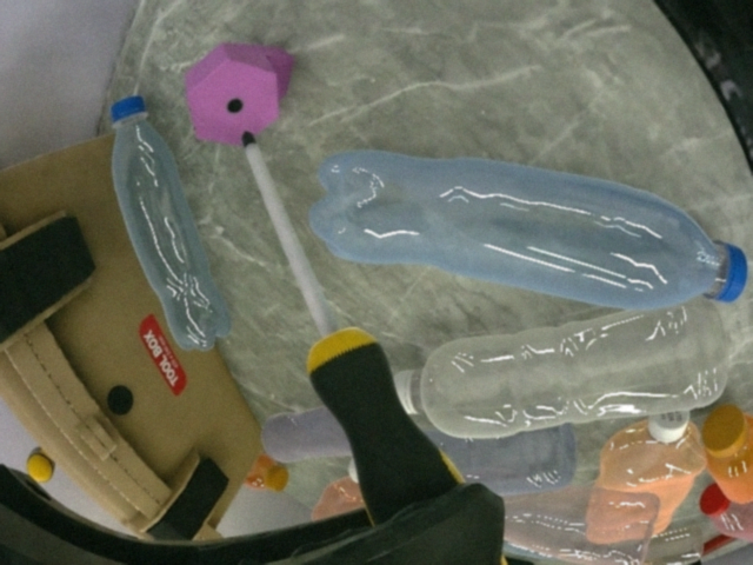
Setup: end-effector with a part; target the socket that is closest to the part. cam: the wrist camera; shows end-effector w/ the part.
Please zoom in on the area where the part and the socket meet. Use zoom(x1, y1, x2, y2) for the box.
zoom(200, 70, 320, 190)
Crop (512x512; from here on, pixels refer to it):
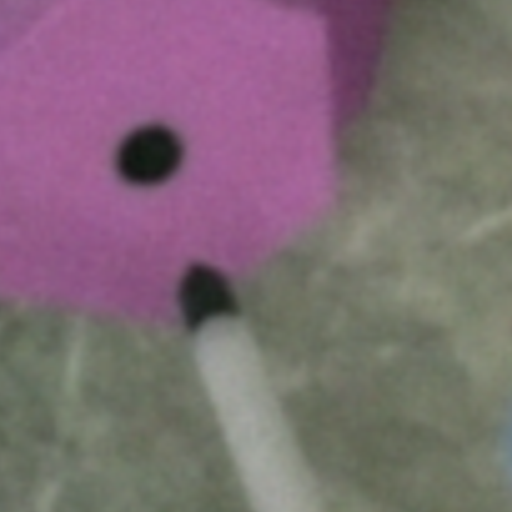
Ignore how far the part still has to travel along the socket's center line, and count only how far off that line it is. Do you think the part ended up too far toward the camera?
No
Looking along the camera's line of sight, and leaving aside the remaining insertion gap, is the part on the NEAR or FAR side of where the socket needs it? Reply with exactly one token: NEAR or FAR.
FAR
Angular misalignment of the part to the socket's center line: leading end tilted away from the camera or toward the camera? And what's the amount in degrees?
toward, 5°
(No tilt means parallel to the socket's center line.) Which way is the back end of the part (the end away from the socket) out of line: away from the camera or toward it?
Away from the camera
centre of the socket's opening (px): [149, 155]
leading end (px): [194, 268]
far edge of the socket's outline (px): [158, 181]
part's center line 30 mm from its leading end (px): [268, 458]
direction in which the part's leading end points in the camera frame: [-0.45, -0.82, 0.35]
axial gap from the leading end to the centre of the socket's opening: 24 mm
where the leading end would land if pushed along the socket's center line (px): [158, 168]
